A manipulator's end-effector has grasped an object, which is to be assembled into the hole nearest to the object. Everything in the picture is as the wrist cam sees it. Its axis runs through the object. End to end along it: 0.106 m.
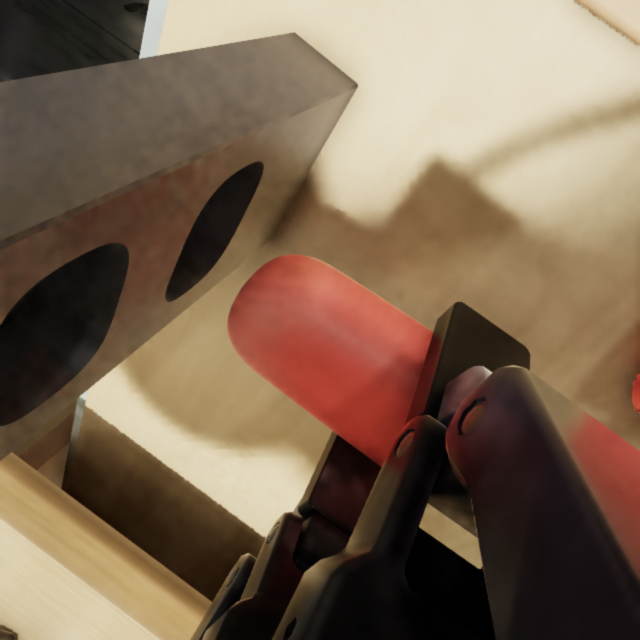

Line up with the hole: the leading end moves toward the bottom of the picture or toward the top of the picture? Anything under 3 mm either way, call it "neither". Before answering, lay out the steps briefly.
Leading end at [243, 286], hole at [213, 236]
Gap along the axis ≈ 10.9 mm
Pushed straight in, it lands at [208, 258]
Its miss has a component of 20.3 px toward the bottom of the picture
Scale that way ≈ 4.32 px/mm
Offset = 20.3 / 4.32 = 4.7 mm
Answer: Up

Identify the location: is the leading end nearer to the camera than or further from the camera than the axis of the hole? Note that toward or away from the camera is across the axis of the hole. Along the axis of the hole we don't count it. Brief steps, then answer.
Leading end at [243, 286], hole at [213, 236]
Gap along the axis ≈ 10.9 mm
Pushed straight in, it lands at [208, 258]
Its miss has a component of 9.9 px further from the camera
Scale that way ≈ 1.14 px/mm
Offset = 9.9 / 1.14 = 8.7 mm
Answer: Further

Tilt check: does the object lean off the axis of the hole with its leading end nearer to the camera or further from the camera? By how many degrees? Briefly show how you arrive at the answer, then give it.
If it were straight, the object would be seen about 81° from end-on
It's seen about 85° from end-on
Its rear end leans 85 - 81 = 4° further from the camera, so its leading end points nearer to the camera
Answer: 4° nearer

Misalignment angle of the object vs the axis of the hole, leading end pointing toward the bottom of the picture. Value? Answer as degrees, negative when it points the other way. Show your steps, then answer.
Leading end at [243, 286]
30 mm back along its center line: [343, 358]
If it were straight, that would be at [340, 364]
The difference has a component of 6.8 px toward the top of the picture
At about 4.11 px/mm, that's 6.8 / 4.11 = 1.7 mm
Its rear end leans asin(1.7 / 30) = 3° that way, so its leading end points toward the bottom of the picture
Answer: 3

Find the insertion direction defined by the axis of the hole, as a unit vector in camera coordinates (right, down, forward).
[-0.78, -0.63, -0.01]

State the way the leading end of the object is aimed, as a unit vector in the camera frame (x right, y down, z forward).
[-0.81, -0.58, -0.08]

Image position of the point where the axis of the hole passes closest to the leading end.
[251, 266]
